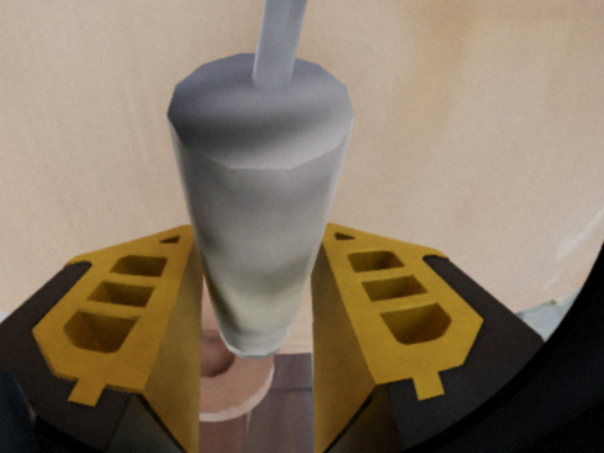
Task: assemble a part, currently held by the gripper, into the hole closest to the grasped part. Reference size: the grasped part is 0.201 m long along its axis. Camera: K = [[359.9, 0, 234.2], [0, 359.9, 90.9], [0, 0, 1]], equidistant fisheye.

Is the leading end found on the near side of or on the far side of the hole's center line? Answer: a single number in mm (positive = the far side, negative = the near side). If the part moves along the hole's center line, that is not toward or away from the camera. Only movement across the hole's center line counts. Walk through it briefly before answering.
Leading end at (254,328), hole at (207,352)
Gap along the axis ≈ 36.8 mm
Pushed straight in, it lands at (256,359)
Its miss has a component of 15.7 px to the near side
Scale that way ≈ 1.81 px/mm
Offset = 15.7 / 1.81 = 8.7 mm
So: -8.7
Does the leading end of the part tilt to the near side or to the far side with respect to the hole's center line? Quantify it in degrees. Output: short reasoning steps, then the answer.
If it were straight, the part would be seen about 25° from end-on
It's seen about 16° from end-on
Its tail end leans 25 - 16 = 9° to the near side, so its leading end points to the far side
So: 9° to the far side
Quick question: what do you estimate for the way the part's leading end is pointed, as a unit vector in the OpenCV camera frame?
[0.02, 0.80, 0.60]
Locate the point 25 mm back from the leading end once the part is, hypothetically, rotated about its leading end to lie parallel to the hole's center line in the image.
(252,298)
